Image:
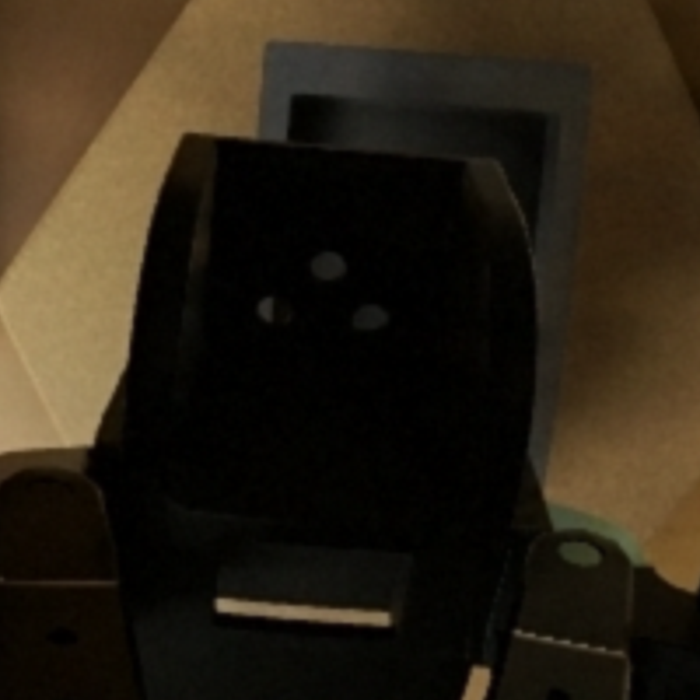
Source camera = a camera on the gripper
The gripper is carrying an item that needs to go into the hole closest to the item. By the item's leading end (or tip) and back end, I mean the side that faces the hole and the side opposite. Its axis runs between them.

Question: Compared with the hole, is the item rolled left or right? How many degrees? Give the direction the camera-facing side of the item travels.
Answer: Right, 1°

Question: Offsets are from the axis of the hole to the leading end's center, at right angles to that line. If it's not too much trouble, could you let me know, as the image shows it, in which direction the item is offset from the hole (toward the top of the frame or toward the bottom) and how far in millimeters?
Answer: Toward the bottom of the frame, 2.3 mm

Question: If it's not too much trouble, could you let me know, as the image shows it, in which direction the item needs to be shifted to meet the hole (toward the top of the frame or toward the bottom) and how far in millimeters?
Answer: Toward the top of the frame, 2.3 mm

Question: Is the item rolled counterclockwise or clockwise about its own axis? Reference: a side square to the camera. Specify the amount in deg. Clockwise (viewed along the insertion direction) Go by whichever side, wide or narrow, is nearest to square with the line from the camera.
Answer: Clockwise, 4°

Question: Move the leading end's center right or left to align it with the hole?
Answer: Right

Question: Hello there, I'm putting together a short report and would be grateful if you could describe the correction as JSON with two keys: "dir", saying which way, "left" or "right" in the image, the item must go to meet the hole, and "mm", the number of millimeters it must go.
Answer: {"dir": "right", "mm": 16.8}

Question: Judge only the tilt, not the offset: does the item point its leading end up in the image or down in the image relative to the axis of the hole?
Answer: Up

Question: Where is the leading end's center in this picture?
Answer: (311, 398)

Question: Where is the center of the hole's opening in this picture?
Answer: (405, 338)

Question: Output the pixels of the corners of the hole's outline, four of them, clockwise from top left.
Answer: (290, 91), (561, 113), (505, 557), (249, 541)

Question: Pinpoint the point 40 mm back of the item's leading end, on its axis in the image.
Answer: (304, 563)

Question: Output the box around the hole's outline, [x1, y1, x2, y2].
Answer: [249, 91, 561, 557]

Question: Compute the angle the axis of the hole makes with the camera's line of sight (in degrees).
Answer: 15°

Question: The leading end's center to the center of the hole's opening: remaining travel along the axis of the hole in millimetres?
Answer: Unclear from nearly end-on: roughly 15 to 35 mm. A look from the side would settle it.

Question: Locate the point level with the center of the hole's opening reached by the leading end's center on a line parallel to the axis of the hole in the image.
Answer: (311, 351)
